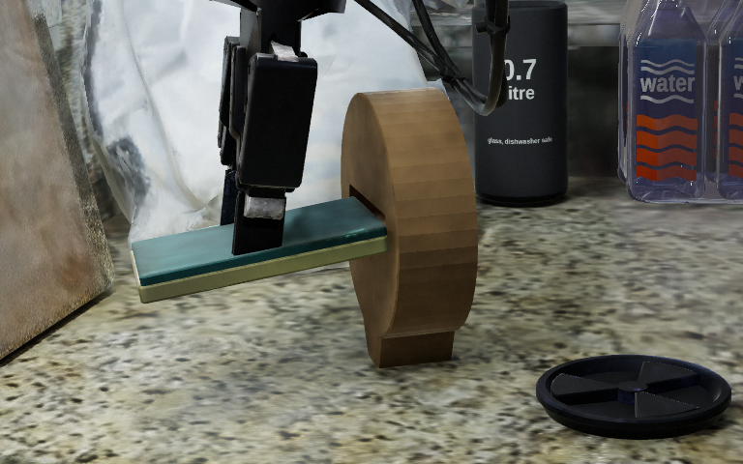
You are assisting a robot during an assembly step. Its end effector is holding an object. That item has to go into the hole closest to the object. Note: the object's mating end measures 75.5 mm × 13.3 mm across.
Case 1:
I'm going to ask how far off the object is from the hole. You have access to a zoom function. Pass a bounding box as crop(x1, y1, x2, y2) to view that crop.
crop(70, 60, 450, 440)
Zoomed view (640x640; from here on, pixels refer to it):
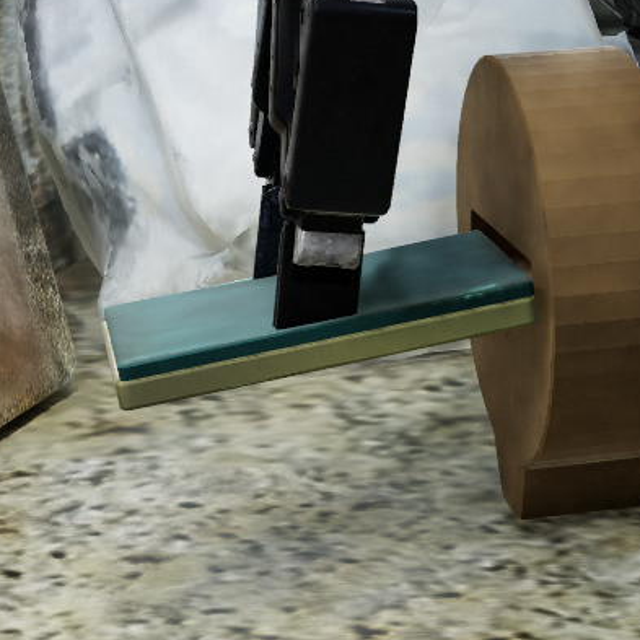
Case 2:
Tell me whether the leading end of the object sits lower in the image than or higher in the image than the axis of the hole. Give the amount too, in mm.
Lower, 3.5 mm
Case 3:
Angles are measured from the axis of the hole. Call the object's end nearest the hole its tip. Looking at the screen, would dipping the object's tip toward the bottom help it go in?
Yes
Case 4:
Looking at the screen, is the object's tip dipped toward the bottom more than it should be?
No
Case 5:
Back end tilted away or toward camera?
away
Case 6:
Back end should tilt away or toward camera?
toward
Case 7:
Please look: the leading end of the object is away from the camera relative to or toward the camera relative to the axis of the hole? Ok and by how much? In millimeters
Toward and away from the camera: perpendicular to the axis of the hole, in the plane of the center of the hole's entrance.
Hard to tell from this view: somewhere between 31.0 mm toward and 21.0 mm toward. A closer look or another angle would help.
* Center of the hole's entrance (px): (500, 263)
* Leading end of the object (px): (509, 273)
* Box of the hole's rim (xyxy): [471, 212, 533, 318]
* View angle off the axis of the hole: 78°
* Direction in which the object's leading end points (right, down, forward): [0.96, -0.20, 0.18]
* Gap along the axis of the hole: 3.0 mm
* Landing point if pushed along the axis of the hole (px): (518, 272)
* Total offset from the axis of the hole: 24.6 mm
